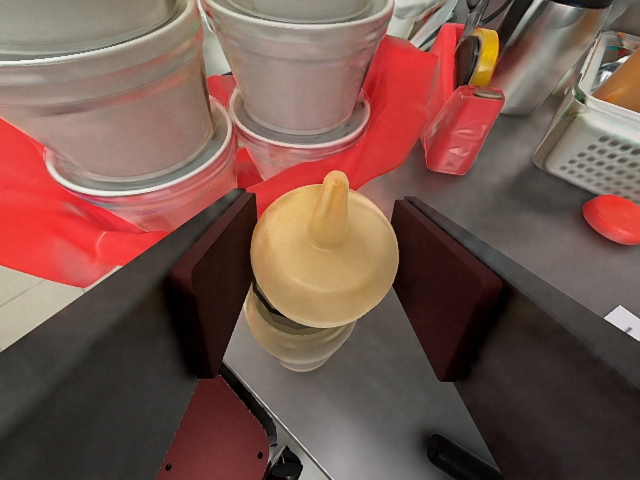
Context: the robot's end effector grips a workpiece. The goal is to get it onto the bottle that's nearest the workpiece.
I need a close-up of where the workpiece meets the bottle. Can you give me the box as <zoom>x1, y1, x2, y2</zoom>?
<zoom>140, 100, 430, 390</zoom>
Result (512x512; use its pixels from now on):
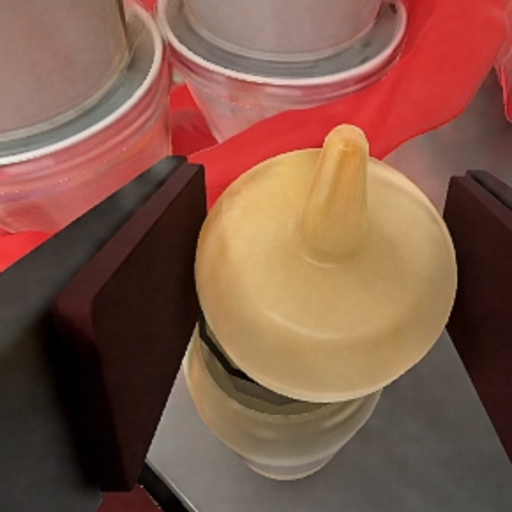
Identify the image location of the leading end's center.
(322, 283)
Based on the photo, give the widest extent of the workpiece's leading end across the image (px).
228
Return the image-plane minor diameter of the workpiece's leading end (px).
213
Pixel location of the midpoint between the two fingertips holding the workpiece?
(324, 231)
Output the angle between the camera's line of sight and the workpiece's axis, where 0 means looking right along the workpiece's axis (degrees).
21
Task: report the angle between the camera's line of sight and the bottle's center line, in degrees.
24
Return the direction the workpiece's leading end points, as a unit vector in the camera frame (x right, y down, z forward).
[-0.05, 0.43, 0.90]
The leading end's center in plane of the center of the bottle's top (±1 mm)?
No
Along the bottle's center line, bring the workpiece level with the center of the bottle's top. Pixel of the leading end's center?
(320, 299)
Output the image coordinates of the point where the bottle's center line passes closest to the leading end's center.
(286, 281)
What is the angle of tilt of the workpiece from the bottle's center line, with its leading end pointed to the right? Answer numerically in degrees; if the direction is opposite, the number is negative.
0
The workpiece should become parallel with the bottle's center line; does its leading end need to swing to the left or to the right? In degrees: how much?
0 deg
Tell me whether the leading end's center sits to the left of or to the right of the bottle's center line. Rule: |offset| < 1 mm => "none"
Right
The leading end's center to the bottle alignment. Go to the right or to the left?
Left
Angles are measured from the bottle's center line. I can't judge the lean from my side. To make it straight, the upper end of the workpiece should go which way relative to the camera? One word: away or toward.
away
